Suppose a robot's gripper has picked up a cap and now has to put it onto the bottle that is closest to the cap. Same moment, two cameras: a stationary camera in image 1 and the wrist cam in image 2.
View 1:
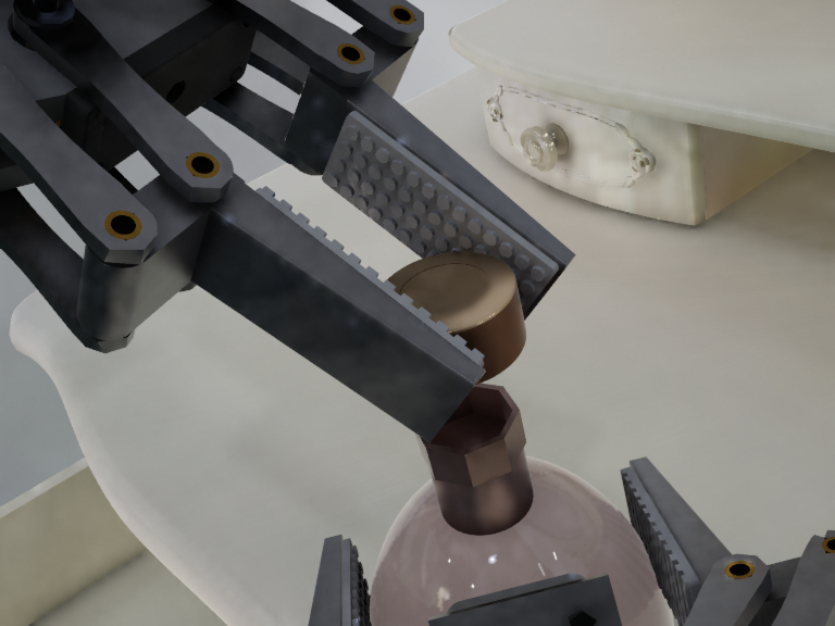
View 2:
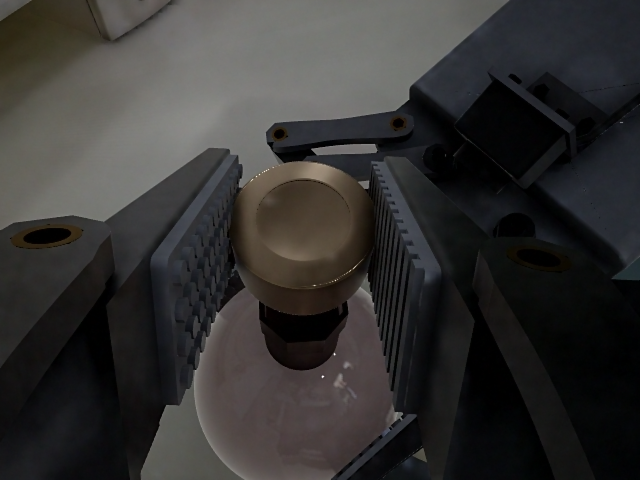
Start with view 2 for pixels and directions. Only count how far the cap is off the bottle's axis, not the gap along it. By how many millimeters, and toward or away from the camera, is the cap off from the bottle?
2.3 mm away from the camera.
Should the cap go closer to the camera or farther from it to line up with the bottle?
Closer
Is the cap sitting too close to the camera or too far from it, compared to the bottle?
Too far
